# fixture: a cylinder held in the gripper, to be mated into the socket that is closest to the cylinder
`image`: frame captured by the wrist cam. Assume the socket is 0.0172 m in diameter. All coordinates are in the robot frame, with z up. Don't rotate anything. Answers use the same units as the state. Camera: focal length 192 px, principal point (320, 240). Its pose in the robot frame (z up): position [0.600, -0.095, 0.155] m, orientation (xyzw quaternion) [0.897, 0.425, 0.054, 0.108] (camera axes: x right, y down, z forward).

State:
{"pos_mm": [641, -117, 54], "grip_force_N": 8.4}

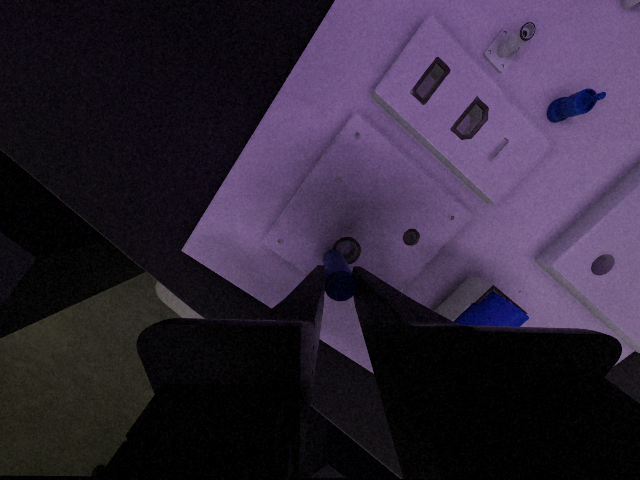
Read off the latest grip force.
8.4 N
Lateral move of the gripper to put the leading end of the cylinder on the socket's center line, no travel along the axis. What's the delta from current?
[2, 11, 0]
